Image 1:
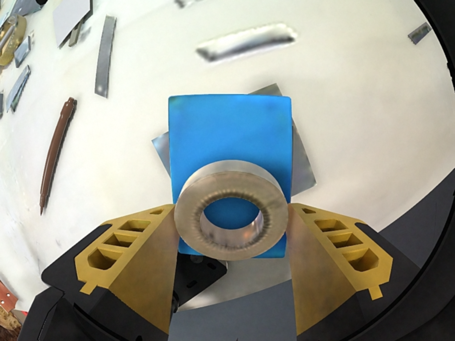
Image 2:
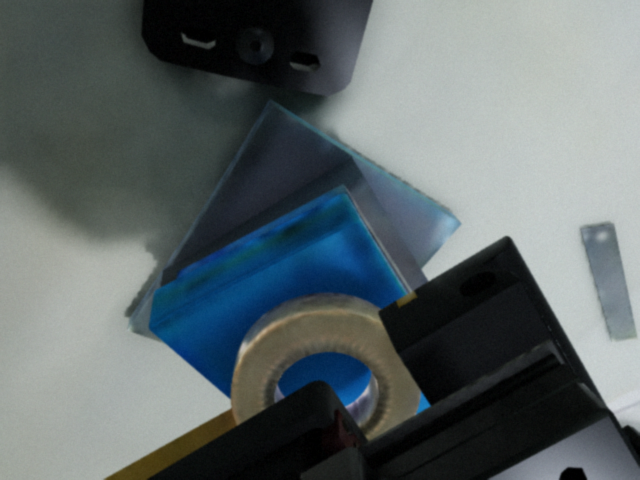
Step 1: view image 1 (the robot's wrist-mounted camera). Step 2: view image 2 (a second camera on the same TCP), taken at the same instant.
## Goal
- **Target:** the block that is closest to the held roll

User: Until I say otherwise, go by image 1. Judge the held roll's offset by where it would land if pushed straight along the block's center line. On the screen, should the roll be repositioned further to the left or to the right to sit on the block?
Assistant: It should be repositioned further to the right.
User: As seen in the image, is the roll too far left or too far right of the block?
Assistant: Too far left
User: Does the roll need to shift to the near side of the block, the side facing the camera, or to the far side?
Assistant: near
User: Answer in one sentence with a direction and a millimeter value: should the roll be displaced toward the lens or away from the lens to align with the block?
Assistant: It should be displaced 9 mm toward the lens.
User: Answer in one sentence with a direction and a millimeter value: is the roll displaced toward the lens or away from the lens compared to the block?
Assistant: It is displaced 9 mm away from the lens.
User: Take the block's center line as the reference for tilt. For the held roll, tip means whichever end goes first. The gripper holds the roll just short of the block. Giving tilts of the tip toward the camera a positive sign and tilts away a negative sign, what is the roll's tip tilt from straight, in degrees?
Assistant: +14°
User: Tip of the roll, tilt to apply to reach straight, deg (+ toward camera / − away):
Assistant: -14°
